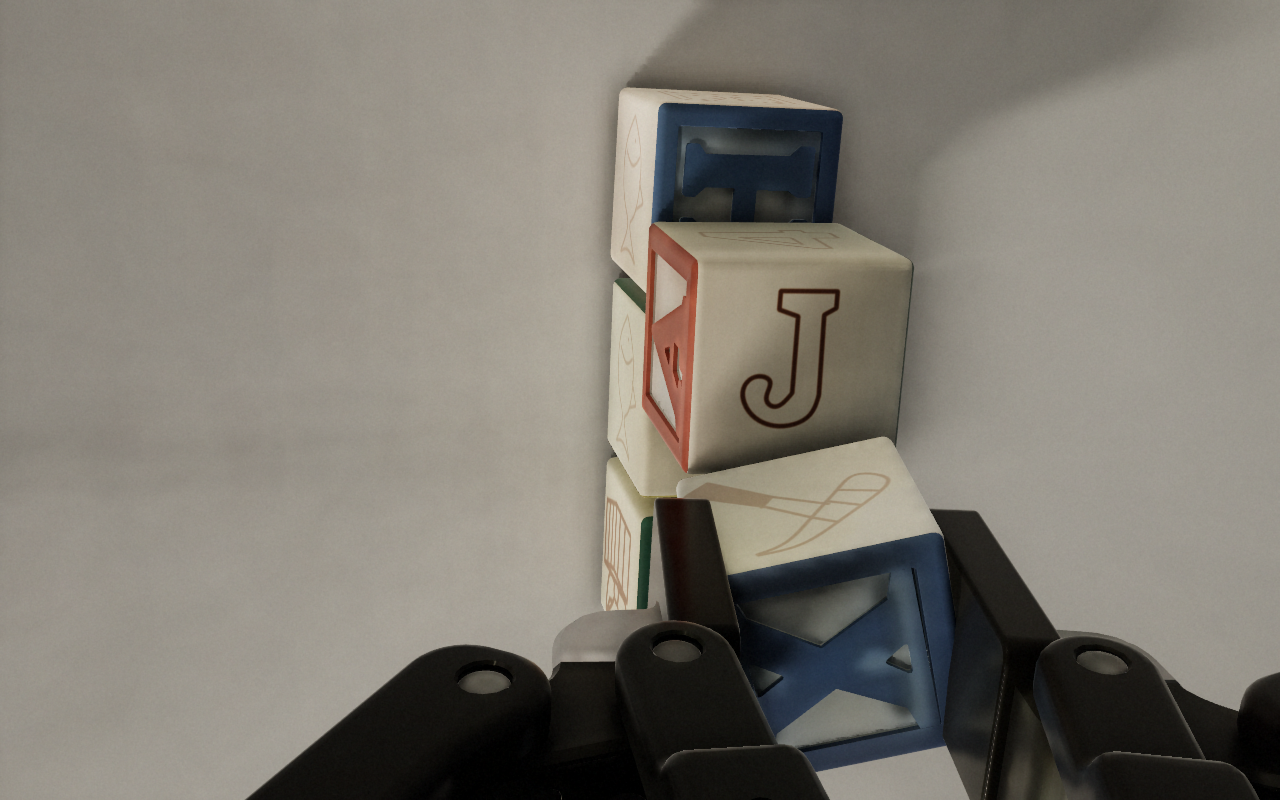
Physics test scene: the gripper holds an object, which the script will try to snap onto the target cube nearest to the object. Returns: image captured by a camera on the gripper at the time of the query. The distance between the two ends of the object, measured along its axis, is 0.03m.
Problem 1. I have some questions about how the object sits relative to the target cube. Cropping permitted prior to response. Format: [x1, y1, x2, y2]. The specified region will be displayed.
[490, 350, 910, 770]
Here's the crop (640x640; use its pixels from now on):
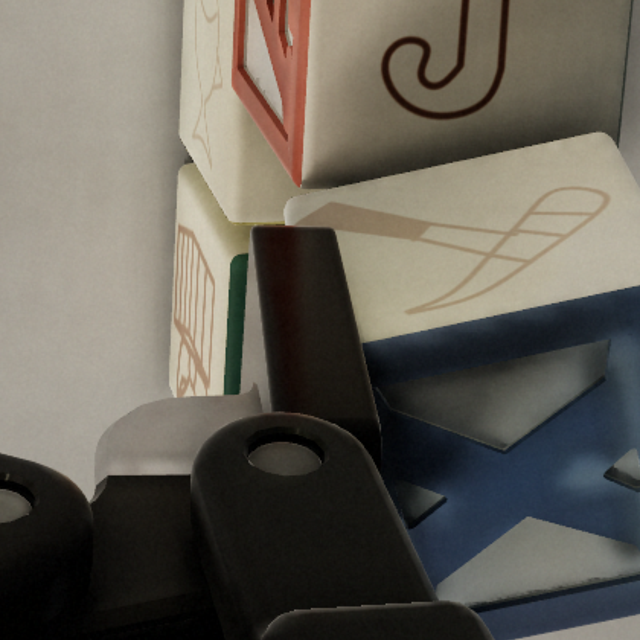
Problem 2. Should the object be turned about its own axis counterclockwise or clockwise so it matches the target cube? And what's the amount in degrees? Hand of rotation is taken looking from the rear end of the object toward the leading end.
Clockwise, 15°
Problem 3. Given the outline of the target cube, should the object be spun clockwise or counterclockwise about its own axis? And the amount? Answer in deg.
Clockwise, 15°
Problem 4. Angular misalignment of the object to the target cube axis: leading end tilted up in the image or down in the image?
Up
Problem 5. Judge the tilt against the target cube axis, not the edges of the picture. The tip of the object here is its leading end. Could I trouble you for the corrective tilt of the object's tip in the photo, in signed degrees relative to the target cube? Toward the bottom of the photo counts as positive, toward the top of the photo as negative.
+3°
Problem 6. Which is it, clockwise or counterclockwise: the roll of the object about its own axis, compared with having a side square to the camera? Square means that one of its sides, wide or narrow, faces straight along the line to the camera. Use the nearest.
Clockwise
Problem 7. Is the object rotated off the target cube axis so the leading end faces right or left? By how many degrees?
Right, 10°
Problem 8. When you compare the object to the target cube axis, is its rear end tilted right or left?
Left
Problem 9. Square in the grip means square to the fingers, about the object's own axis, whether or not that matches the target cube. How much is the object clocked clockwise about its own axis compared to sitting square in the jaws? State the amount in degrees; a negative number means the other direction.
-15
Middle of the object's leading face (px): [472, 303]
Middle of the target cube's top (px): [368, 157]
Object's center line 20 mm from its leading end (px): [509, 414]
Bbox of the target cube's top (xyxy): [227, 81, 507, 232]
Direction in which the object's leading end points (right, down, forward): [-0.04, -0.35, 0.94]
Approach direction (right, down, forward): [-0.20, -0.29, 0.93]
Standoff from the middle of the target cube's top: 32.9 mm
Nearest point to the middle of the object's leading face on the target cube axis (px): [465, 277]
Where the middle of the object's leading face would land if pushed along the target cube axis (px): [374, 180]
